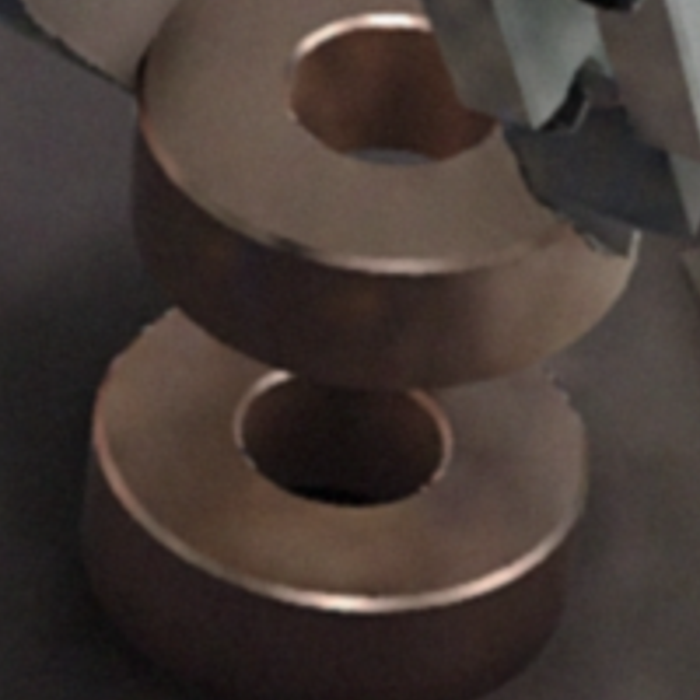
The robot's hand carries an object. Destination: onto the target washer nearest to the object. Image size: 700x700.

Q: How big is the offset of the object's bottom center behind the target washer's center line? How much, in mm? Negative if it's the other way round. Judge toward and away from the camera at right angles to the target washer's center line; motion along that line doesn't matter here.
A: 3
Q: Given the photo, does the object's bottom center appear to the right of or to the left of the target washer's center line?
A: right
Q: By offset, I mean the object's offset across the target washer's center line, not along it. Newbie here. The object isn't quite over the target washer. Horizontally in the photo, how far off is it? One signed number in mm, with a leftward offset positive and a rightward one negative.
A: -1 mm
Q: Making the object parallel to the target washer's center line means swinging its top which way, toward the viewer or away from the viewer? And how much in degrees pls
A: 4 degrees away
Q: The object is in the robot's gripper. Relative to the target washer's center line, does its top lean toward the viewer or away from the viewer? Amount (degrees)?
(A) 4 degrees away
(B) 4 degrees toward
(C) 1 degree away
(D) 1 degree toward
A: B
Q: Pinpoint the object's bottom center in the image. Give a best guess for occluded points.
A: (384, 219)
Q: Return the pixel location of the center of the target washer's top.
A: (343, 433)
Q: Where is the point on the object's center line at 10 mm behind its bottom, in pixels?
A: (391, 123)
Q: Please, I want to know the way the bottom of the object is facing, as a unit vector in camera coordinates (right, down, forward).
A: [-0.03, 0.74, 0.68]
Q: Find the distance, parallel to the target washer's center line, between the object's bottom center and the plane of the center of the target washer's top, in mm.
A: 20 mm
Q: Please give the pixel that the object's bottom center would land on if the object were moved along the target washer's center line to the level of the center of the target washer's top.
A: (355, 409)
